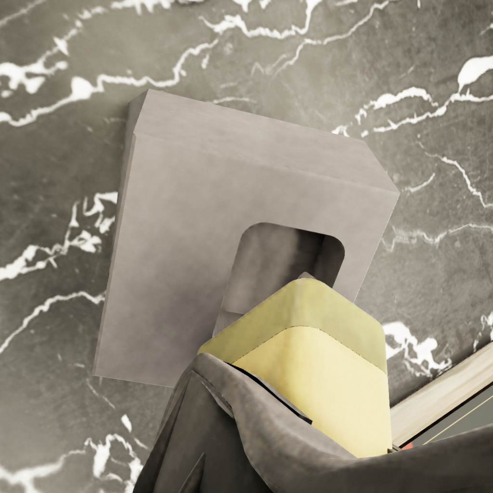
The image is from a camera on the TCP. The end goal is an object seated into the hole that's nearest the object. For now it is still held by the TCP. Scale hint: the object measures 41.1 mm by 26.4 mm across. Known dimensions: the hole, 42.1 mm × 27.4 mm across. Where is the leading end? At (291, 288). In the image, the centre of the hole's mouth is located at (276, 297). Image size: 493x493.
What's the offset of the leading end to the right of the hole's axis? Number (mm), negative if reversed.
4.3

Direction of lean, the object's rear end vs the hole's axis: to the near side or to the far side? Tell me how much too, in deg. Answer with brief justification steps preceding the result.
Leading end at (291, 288)
20 mm back along its center line: (285, 353)
If it were straight, that would be at (302, 339)
The difference has a component of 12.6 px to the far side
At about 3.49 px/mm, that's 12.6 / 3.49 = 3.6 mm
Its rear end leans asin(3.6 / 20) = 10° that way, so its leading end points to the near side
Final answer: 10° to the far side

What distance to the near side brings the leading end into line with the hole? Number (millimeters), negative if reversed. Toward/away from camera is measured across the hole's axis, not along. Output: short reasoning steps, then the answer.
Leading end at (291, 288), hole at (276, 297)
Gap along the axis ≈ 6.2 mm
Pushed straight in, it lands at (288, 275)
Its miss has a component of 19.4 px to the near side
Scale that way ≈ 3.16 px/mm
Offset = 19.4 / 3.16 = 6.1 mm
Final answer: -6.1

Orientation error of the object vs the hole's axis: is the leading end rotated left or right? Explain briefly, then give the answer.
Leading end at (291, 288)
20 mm back along its center line: (285, 353)
If it were straight, that would be at (302, 339)
The difference has a component of 19.7 px left
At about 4.51 px/mm, that's 19.7 / 4.51 = 4.4 mm
Its rear end leans asin(4.4 / 20) = 13° that way, so its leading end points right
Final answer: right

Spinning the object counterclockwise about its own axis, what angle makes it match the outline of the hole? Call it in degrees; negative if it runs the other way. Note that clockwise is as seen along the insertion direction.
25

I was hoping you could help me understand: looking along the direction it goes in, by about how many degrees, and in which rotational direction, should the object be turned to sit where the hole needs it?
25° counterclockwise

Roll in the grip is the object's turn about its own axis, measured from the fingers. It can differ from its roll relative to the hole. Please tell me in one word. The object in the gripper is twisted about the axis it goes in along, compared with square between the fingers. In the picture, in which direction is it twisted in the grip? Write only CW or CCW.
CW

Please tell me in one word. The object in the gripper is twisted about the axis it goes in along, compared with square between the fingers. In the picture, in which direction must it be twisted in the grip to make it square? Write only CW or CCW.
CCW
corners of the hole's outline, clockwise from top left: (246, 217), (351, 239), (301, 365), (208, 349)
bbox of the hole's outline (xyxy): [208, 217, 351, 365]
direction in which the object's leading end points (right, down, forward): [0.13, -0.67, 0.73]
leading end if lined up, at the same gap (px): (278, 311)
